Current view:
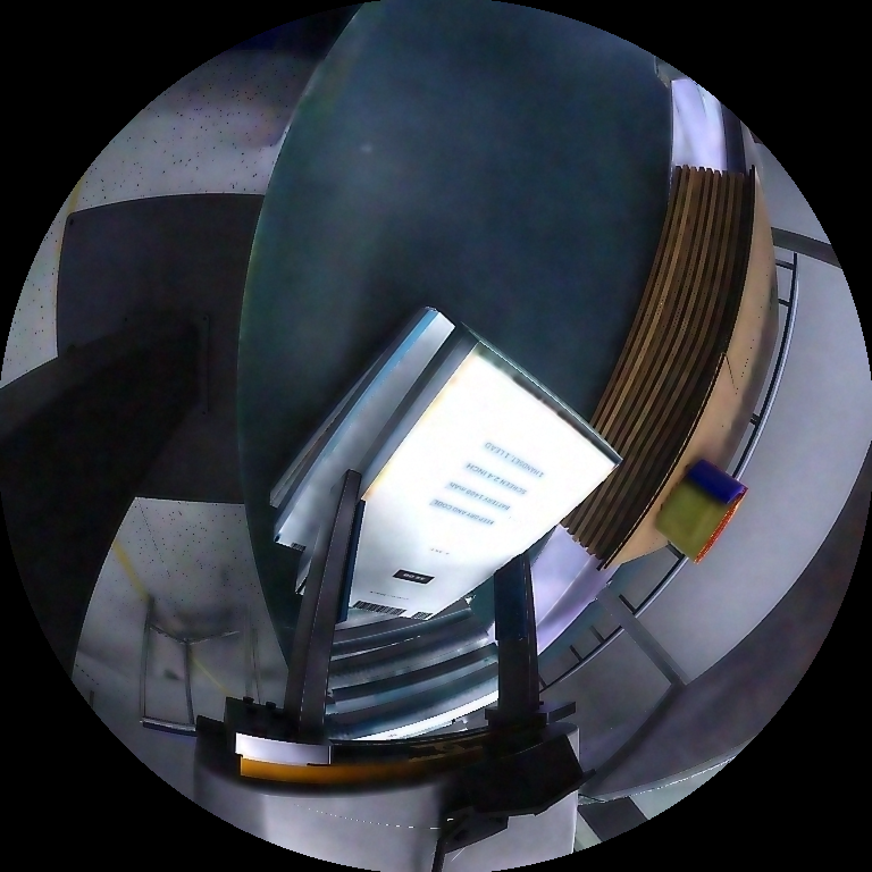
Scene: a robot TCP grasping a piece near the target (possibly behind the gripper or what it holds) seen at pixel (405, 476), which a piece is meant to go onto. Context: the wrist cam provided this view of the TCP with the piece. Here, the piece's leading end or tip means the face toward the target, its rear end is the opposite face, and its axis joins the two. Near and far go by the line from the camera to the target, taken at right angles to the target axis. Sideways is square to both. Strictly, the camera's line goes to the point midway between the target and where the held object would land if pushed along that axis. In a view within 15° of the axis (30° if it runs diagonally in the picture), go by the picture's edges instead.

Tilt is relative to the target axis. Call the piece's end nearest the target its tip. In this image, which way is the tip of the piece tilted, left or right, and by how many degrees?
Right, 14 degrees
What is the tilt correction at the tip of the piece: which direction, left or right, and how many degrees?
Left, 14°
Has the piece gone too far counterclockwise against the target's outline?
Yes
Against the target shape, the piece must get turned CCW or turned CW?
CW
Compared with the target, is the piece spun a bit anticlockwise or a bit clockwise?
anticlockwise
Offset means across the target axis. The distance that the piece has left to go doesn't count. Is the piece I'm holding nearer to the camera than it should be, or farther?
It's farther than it should be.
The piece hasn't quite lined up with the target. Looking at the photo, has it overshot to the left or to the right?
It has overshot to the right.
